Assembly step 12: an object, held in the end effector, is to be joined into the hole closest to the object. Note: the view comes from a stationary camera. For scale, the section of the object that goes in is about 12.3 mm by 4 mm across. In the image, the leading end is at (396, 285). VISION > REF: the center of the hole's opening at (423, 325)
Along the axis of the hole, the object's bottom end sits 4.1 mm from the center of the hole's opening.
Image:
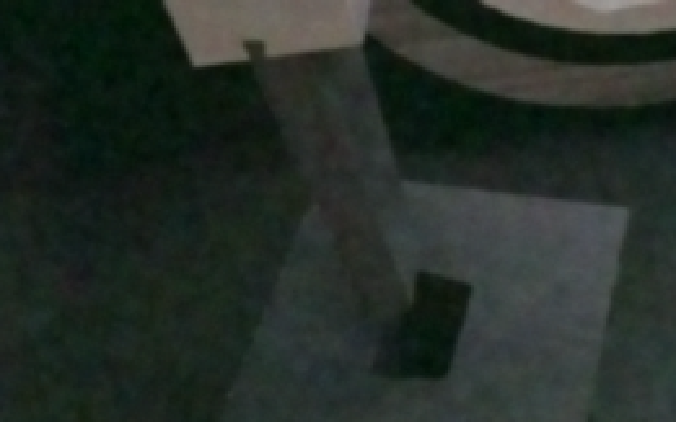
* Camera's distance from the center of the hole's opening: 12.5 cm
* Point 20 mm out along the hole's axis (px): (432, 125)
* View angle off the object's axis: 41 degrees
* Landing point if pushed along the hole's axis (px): (395, 322)

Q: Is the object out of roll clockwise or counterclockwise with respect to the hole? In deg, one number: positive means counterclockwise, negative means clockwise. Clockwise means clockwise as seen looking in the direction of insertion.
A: 5

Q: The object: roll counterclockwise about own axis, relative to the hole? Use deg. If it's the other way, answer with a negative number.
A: 5

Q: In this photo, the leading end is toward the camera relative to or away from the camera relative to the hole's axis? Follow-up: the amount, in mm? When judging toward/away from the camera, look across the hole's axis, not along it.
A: Away, 0.3 mm

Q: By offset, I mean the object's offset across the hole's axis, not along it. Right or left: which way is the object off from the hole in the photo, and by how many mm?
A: Left, 2.5 mm

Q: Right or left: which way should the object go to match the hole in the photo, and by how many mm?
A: Right, 2.5 mm

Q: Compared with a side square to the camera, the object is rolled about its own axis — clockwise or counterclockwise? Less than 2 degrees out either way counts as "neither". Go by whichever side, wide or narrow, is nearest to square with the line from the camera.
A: Clockwise

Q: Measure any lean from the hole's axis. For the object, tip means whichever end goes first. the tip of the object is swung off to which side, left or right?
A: right

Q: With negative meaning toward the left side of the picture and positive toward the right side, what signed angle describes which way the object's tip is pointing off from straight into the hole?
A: +14°

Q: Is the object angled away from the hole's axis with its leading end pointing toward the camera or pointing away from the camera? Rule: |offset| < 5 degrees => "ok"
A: Away

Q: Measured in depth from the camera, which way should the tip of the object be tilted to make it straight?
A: Toward the camera
